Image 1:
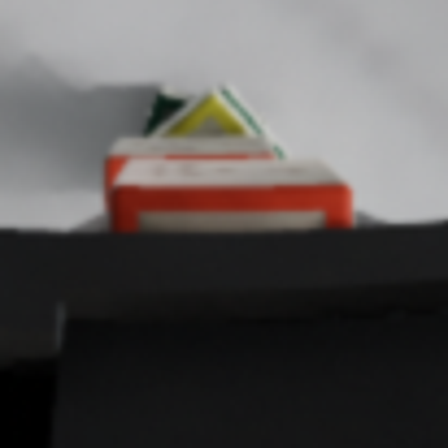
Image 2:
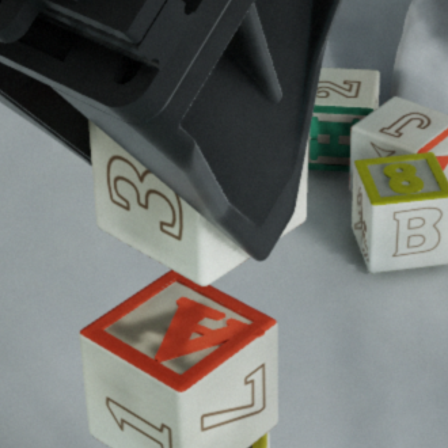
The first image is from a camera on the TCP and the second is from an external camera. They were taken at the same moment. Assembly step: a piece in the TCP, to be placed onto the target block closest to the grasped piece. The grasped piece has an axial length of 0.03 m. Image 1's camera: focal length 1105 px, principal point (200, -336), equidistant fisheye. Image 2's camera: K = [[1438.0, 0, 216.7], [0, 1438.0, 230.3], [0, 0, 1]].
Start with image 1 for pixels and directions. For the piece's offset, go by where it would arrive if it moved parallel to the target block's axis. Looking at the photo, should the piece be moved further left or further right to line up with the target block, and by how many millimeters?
Further left, 5.3 mm
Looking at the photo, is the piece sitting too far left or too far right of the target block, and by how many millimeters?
Too far right, 5.3 mm
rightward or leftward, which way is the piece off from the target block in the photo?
rightward
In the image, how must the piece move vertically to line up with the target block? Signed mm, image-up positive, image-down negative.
-2.8 mm
